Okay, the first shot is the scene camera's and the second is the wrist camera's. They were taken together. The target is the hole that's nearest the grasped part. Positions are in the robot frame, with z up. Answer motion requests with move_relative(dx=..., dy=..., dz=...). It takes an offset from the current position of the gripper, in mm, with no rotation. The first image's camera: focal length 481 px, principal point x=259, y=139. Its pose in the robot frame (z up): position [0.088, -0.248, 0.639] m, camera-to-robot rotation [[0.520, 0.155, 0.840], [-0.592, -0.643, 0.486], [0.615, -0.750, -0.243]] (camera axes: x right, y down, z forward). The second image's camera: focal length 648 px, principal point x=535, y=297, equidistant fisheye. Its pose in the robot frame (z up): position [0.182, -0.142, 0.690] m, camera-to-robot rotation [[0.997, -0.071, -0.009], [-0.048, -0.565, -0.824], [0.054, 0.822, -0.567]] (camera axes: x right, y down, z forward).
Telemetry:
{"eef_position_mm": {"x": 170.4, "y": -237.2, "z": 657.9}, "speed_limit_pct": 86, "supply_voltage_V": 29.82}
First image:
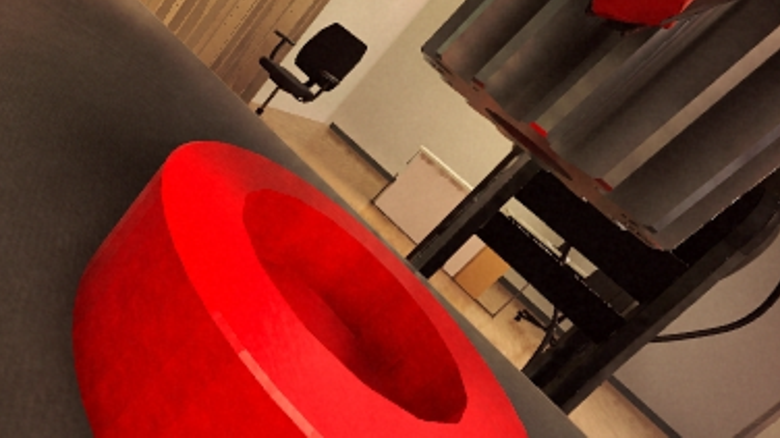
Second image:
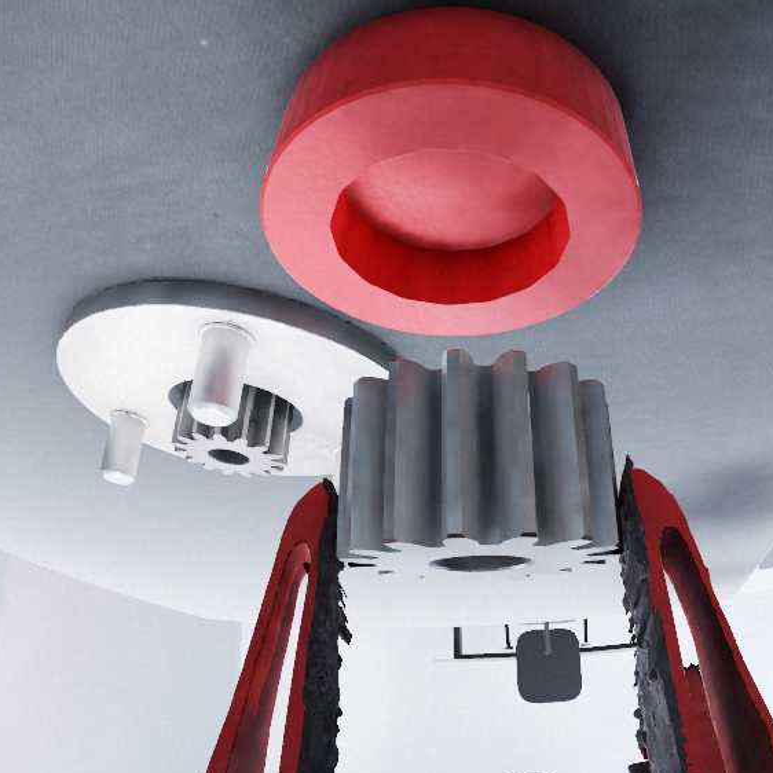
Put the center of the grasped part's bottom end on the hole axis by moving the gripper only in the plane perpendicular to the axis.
move_relative(dx=-4.6, dy=2.6, dz=0.0)

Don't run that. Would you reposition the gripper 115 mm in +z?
move_relative(dx=0.0, dy=0.0, dz=115.0)
